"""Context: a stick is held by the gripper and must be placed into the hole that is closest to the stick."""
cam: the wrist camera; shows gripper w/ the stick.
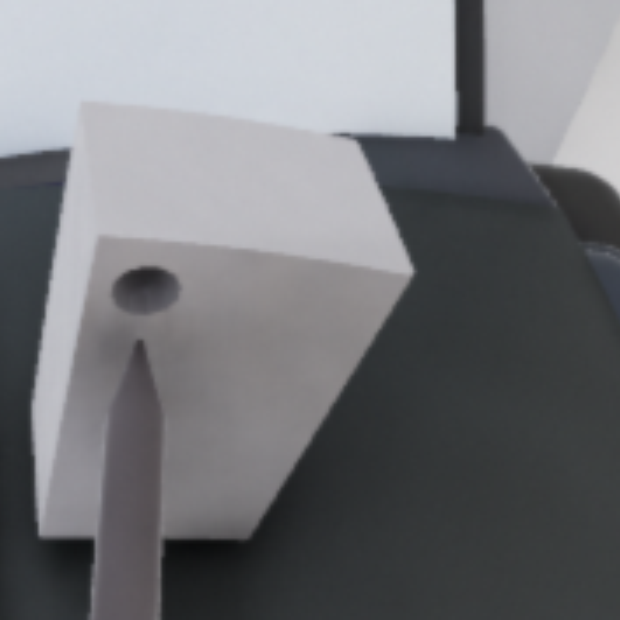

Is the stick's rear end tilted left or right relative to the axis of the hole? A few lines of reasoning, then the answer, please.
Leading end at [139, 340]
30 mm back along its center line: [130, 511]
If it were straight, that would be at [163, 511]
The difference has a component of 32.1 px left
At about 7.77 px/mm, that's 32.1 / 7.77 = 4.1 mm
Its rear end leans asin(4.1 / 30) = 8° that way, so its leading end points right
So: Left
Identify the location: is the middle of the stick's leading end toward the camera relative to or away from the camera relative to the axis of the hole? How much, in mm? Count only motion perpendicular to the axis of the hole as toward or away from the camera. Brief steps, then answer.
Leading end at [139, 340], hole at [146, 291]
Gap along the axis ≈ 1.6 mm
Pushed straight in, it lands at [138, 332]
Its miss has a component of 39.6 px away from the camera
Scale that way ≈ 4.65 px/mm
Offset = 39.6 / 4.65 = 8.5 mm
So: Away, 8.5 mm
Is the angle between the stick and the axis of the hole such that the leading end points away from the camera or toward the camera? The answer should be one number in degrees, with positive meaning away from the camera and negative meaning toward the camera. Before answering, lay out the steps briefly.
Leading end at [139, 340]
30 mm back along its center line: [130, 511]
If it were straight, that would be at [163, 511]
The difference has a component of 2.5 px toward the camera
At about 3.9 px/mm, that's 2.5 / 3.9 = 0.6 mm
Its rear end leans asin(0.6 / 30) = 1° that way, so its leading end points away from the camera
So: +1
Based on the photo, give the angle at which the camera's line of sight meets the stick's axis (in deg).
48°
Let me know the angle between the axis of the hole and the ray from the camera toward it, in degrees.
45°
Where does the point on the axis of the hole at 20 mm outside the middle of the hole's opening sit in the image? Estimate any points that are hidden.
[162, 399]
